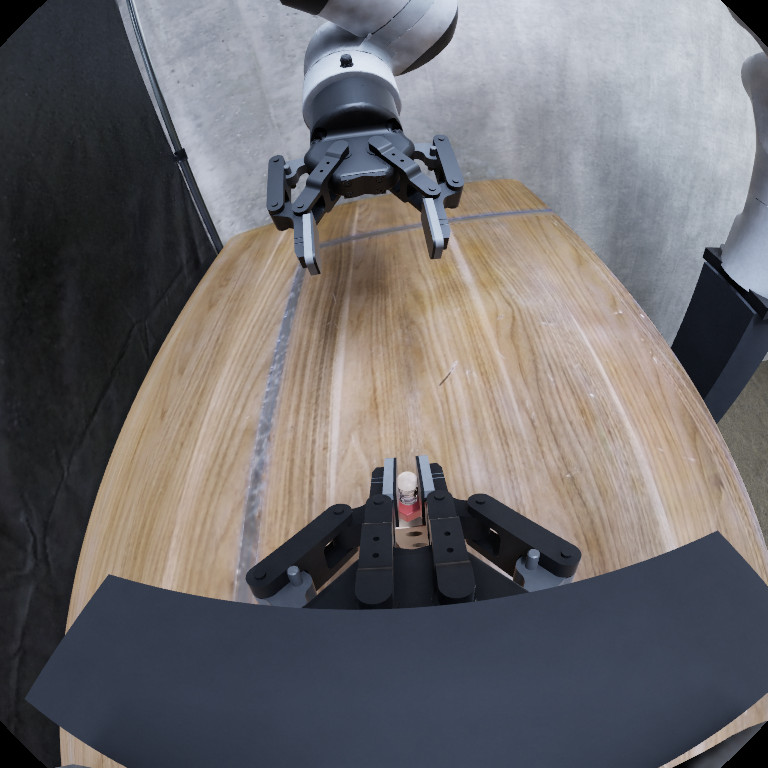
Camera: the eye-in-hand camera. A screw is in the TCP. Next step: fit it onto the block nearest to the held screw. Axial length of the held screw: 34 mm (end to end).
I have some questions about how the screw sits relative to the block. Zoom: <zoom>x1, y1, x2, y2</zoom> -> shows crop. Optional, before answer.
<zoom>340, 450, 440, 550</zoom>
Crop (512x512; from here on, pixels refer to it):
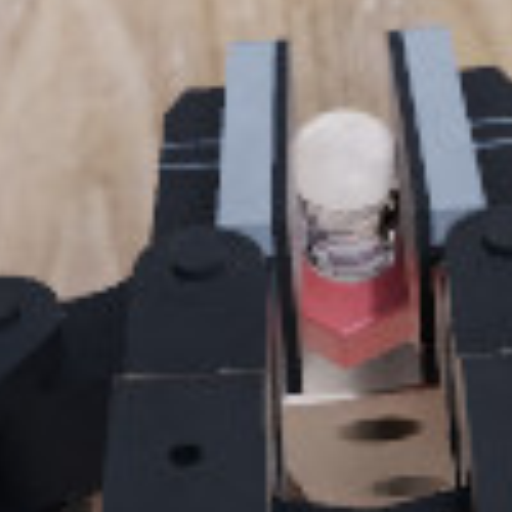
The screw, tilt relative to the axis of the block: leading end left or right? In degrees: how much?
7° left
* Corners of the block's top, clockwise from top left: (231, 190), (462, 160), (486, 381), (240, 409)
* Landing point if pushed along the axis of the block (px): (356, 286)
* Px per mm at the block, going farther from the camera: 7.3
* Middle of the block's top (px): (354, 283)
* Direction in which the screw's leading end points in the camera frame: [0.08, 0.67, 0.74]
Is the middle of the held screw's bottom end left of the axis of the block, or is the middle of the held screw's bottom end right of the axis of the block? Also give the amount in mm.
0 mm
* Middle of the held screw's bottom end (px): (351, 275)
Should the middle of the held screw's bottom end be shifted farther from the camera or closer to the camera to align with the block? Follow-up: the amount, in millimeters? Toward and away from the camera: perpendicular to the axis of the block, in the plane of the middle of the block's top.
0 mm
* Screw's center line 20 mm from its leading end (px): (347, 209)
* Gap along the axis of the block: 4 mm
